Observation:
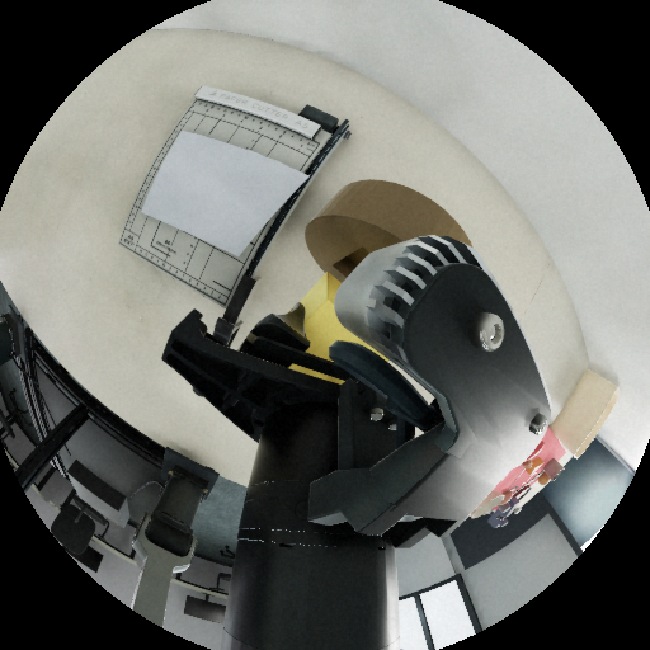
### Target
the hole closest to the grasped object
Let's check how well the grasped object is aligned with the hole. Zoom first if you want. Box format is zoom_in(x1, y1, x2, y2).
zoom_in(290, 250, 470, 430)
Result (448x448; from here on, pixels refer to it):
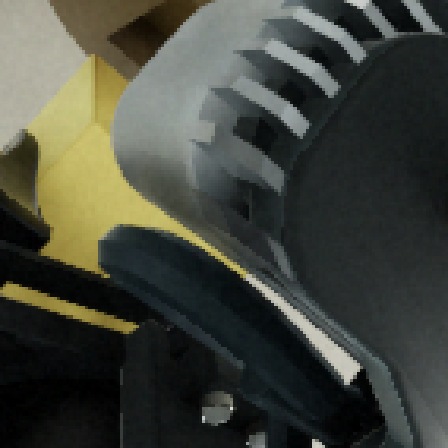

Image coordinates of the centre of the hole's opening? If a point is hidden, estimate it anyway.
(214, 85)

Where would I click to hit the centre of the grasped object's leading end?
(173, 145)

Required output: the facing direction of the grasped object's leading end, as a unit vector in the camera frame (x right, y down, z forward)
[0.65, -0.67, -0.37]

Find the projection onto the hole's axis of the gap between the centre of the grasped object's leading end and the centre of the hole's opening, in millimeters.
22.6 mm

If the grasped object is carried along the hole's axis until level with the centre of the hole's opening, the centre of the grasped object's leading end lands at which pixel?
(214, 86)

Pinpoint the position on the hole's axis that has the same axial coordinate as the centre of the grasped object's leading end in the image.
(173, 145)

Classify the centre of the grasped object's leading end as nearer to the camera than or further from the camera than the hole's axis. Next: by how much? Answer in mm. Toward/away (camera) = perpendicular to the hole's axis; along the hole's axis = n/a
Can't tell exactly from this view: probably between 9.0 mm nearer and 2.0 mm further. A closer look or another angle would help.

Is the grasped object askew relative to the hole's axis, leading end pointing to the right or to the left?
right

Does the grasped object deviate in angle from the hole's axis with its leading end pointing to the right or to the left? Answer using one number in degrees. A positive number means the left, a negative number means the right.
-10.1

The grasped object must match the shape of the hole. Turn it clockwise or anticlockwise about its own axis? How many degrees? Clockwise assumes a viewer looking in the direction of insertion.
anticlockwise, 3.2 deg

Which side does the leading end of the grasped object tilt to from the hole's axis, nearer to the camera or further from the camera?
nearer

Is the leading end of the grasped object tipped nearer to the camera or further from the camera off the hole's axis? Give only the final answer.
nearer

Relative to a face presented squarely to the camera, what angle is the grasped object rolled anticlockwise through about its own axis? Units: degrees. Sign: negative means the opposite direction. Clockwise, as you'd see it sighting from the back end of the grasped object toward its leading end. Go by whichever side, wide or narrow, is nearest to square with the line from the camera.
-22.2

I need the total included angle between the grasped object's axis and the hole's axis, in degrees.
30.6 deg
